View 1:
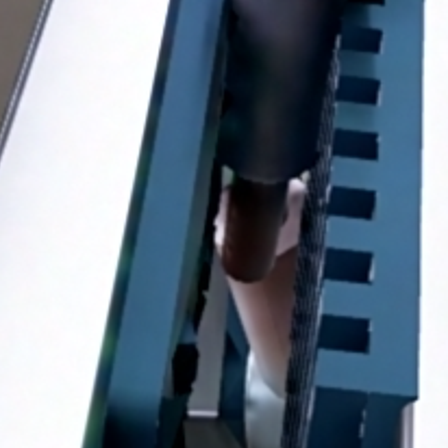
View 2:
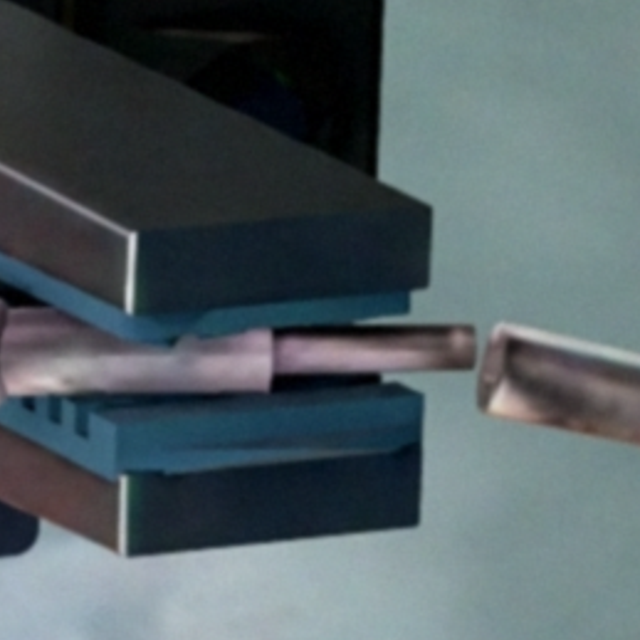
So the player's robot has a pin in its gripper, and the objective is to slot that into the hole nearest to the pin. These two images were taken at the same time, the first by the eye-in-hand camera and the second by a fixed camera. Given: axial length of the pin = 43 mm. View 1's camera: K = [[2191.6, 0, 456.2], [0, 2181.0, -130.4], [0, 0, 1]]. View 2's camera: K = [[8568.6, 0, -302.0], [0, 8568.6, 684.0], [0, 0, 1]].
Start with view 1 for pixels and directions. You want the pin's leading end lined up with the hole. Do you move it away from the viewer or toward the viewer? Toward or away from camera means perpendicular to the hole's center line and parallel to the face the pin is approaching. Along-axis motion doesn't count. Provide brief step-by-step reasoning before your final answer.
View 1: leading end at (246, 261), hole at (261, 214)
View 2: leading end at (477, 347), hole at (494, 367)
Let g be the gap along the axis, d the offset away from view 1's camera, and s the offset to the right in view 1
s ≈ -1.5 mm
In view 1 it looks -2.5 mm out along the axis: 0.53 g + 0.85 d + 0.01 s = -2.5
In view 2 it looks 1.4 mm out along the axis: 0.97 g - 0.23 d - 0.02 s = 1.4
Solving: g = 0.6 mm, d = -3.3 mm
Answer: away
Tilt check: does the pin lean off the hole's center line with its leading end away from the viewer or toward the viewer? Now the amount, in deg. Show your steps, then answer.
Leading end at (246, 261)
20 mm back along its center line: (276, 80)
If it were straight, that would be at (202, 71)
The difference has a component of 21.3 px toward the viewer
At about 15.41 px/mm, that's 21.3 / 15.41 = 1.4 mm
Its tail end leans asin(1.4 / 20) = 4° that way, so its leading end points away from the viewer
Answer: 4 degrees away
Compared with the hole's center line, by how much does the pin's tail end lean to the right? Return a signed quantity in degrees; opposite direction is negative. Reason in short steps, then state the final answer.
Leading end at (246, 261)
20 mm back along its center line: (276, 80)
If it were straight, that would be at (202, 71)
The difference has a component of 69.7 px to the right
At about 19.1 px/mm, that's 69.7 / 19.1 = 3.6 mm
Its tail end leans asin(3.6 / 20) = 10° that way, so its leading end points to the left
Answer: +10
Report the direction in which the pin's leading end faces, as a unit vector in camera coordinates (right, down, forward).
[-0.15, 0.62, 0.77]
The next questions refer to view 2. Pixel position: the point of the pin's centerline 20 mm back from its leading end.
(190, 350)
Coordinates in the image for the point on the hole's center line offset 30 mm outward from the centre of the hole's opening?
(72, 289)
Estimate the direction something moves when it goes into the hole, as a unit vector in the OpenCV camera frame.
[0.97, 0.17, 0.14]
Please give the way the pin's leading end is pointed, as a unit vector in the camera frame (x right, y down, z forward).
[1.00, -0.01, 0.08]
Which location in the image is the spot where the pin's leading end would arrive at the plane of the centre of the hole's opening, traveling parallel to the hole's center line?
(485, 349)
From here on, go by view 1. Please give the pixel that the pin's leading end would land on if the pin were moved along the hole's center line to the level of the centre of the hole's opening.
(248, 267)
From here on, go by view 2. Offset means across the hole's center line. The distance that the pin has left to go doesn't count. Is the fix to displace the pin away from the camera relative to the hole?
No
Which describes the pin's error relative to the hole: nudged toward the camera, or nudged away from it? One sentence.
It's nudged away from the camera.
